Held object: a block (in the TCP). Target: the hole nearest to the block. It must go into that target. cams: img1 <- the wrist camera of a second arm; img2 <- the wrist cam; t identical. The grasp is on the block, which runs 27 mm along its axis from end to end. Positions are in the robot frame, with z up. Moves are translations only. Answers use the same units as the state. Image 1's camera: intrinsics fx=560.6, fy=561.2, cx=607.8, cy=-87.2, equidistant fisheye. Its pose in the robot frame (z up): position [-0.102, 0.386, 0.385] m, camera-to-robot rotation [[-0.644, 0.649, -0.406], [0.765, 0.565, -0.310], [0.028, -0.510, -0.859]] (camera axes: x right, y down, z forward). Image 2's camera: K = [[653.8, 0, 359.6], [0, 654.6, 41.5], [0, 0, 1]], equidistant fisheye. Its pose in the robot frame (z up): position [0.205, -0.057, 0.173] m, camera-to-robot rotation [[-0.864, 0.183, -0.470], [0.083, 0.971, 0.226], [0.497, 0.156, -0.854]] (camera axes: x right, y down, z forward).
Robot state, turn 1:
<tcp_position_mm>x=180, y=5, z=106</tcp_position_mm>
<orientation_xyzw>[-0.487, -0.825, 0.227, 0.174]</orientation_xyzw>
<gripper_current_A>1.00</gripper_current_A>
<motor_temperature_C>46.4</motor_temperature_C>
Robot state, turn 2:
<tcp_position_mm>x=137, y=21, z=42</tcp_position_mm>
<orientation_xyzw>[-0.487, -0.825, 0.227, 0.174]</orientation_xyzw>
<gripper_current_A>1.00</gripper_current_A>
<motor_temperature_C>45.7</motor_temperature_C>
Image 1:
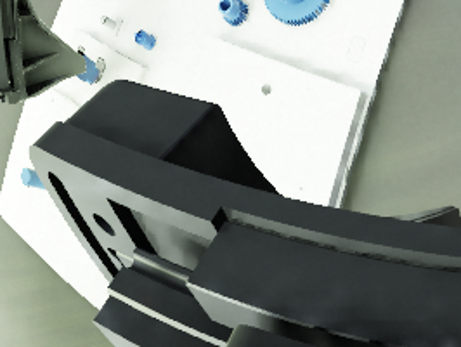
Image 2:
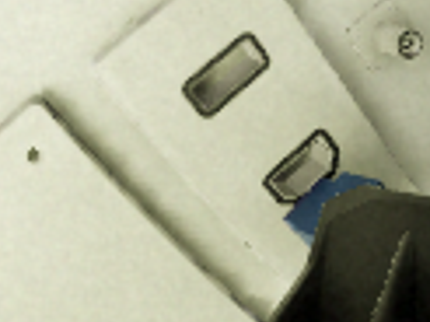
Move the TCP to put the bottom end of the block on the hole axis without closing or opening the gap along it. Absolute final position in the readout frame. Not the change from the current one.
x=134, y=13, z=42
